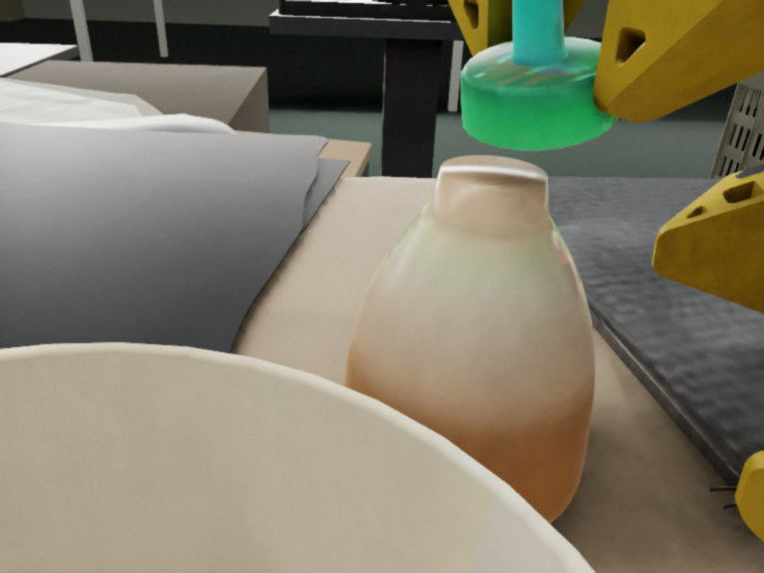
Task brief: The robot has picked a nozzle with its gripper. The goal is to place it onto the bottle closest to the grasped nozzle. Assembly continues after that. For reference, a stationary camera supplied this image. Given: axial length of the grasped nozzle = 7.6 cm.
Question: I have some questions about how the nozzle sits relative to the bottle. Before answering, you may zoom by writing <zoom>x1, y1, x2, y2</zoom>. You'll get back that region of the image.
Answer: <zoom>450, 0, 760, 310</zoom>
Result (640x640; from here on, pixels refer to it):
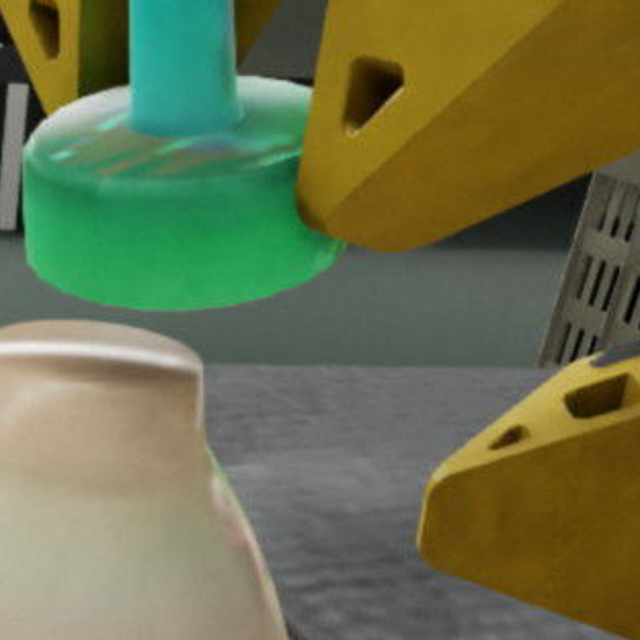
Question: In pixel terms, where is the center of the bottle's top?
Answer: (90, 353)
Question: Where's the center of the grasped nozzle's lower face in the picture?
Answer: (182, 244)
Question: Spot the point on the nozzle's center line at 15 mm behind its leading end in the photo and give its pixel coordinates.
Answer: (184, 95)
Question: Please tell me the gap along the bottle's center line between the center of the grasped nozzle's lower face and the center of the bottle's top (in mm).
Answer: 12.8
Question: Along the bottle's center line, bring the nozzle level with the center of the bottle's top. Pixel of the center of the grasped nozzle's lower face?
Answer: (163, 364)
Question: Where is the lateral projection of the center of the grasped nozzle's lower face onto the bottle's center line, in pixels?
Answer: (105, 234)
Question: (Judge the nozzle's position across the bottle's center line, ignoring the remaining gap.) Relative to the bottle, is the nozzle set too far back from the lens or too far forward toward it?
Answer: Too far forward toward the lens, 1.3 mm.
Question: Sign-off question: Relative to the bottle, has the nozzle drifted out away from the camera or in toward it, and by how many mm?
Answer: In toward the camera, 1.3 mm
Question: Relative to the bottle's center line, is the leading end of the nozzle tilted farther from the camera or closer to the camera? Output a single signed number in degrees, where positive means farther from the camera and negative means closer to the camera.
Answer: +11
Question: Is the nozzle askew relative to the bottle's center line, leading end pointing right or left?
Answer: Right
